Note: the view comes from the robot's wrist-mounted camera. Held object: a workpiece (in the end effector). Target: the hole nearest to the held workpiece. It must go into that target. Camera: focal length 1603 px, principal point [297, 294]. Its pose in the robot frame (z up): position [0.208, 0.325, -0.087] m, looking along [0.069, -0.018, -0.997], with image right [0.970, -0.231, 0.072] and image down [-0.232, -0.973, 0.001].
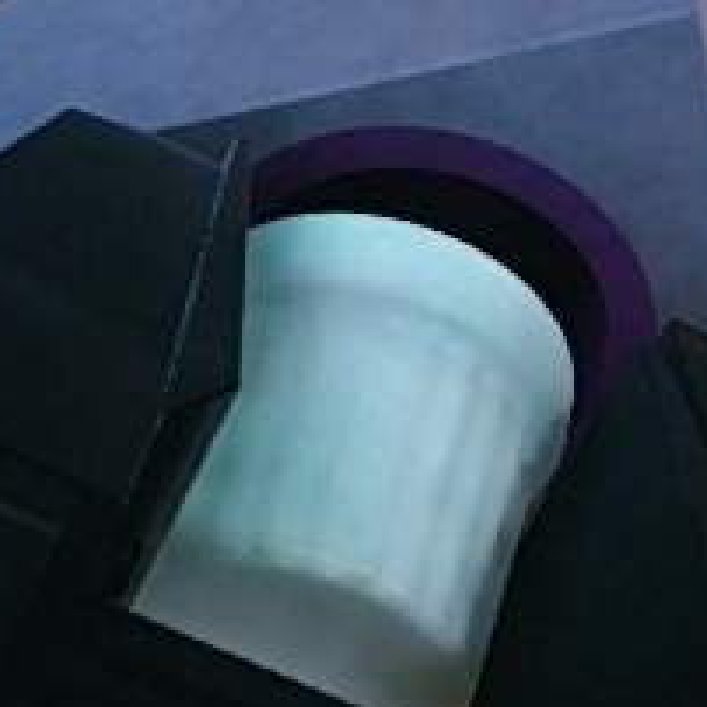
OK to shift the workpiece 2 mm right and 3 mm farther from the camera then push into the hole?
No. Swing the workpiece's tail end 3.1 degrees right and 11.3 degrees closer to the camera, pivoting on its leading end. Then make that move, and guide it straight in.
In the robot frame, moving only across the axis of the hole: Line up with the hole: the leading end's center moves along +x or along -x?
+x
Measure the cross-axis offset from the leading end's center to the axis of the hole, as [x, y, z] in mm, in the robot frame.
[1.1, -2.7, -1.3]
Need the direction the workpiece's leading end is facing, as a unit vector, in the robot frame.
[0.44, 0.63, -0.64]
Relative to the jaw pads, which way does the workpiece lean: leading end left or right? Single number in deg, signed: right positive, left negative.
-0.1
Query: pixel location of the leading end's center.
[378, 348]
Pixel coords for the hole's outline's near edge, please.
[442, 171]
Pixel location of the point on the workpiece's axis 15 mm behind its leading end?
[327, 534]
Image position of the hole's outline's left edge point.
[216, 299]
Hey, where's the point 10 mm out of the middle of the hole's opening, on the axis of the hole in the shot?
[392, 430]
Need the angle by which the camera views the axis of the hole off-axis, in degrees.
37.9
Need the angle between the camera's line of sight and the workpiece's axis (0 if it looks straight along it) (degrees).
50.0
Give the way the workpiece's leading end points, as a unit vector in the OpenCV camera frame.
[0.24, -0.72, 0.66]
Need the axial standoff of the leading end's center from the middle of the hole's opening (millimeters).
5
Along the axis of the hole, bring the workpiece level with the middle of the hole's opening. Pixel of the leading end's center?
[388, 301]
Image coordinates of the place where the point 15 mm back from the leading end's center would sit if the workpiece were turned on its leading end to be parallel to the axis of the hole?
[346, 506]
